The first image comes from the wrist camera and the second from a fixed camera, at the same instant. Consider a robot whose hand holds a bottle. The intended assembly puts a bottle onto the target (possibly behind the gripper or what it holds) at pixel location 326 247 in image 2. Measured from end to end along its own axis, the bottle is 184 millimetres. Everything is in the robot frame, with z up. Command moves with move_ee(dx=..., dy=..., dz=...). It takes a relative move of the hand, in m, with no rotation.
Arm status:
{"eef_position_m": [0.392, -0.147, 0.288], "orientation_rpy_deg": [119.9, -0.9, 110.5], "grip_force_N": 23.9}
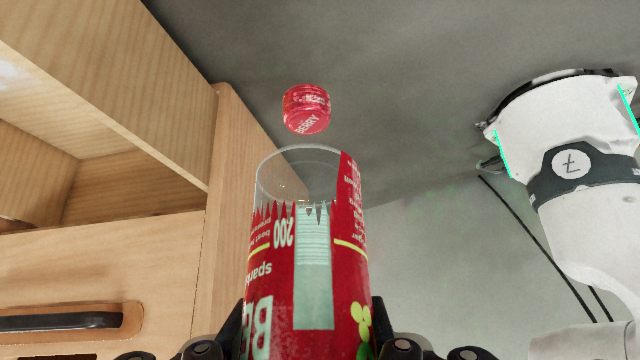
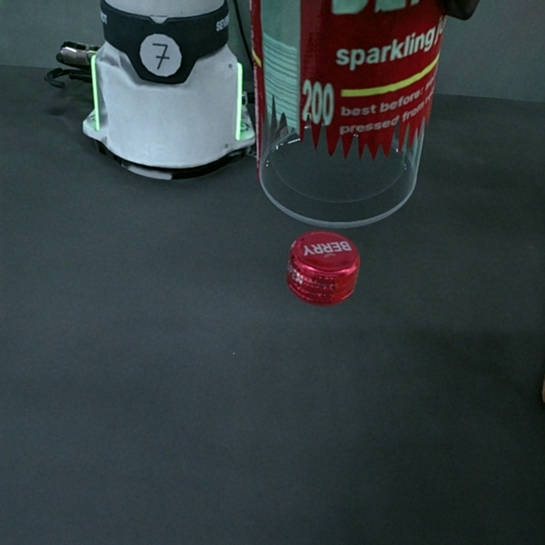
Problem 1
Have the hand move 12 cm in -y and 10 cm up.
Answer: move_ee(dx=0.000, dy=-0.120, dz=0.100)
